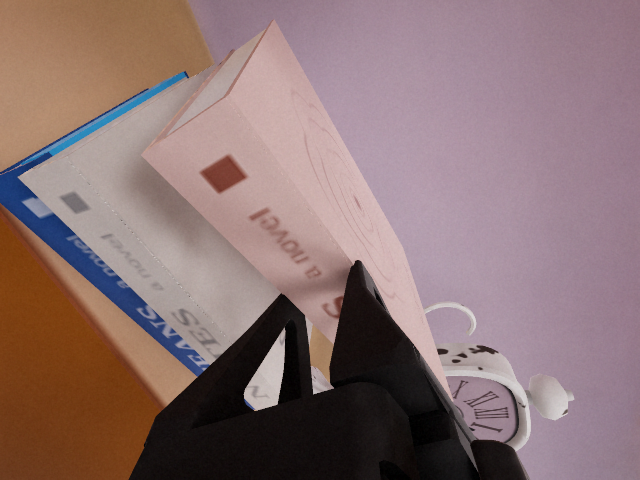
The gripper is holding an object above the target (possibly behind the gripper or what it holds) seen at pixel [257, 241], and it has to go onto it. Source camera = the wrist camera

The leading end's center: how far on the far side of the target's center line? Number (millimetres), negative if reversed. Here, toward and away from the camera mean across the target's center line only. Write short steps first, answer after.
Leading end at [319, 236], target at [257, 241]
Gap along the axis ≈ 55.0 mm
Pushed straight on, it lands at [252, 252]
Its miss has a component of 7.5 px closer to the camera
Scale that way ≈ 0.64 px/mm
Offset = 7.5 / 0.64 = 11.7 mm
Answer: -11.7
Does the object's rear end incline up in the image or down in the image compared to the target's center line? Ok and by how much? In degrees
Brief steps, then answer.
Leading end at [319, 236]
30 mm back along its center line: [358, 219]
If it were straight, that would be at [361, 227]
The difference has a component of 8.7 px up in the image
At about 1.48 px/mm, that's 8.7 / 1.48 = 5.9 mm
Its rear end leans asin(5.9 / 30) = 11° that way, so its leading end points down in the image
Answer: Up, 11°
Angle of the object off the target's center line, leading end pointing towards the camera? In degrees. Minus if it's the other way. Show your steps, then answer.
If it were straight, the object would be seen about 72° from end-on
It's seen about 72° from end-on
Its rear end leans 72 - 72 = 0°
Answer: 0
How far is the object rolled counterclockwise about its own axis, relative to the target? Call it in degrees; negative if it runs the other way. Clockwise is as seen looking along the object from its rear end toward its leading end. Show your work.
Across its leading end, its midline runs from [202, 83] to [384, 321]
Matched to the target, that would run from [206, 79] to [386, 329]
So it's rolled about 4° counterclockwise
Answer: 4
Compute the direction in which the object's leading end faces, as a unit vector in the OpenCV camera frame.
[-0.86, 0.40, 0.31]
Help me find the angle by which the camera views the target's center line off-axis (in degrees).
62°
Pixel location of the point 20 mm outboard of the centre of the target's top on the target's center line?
[279, 235]
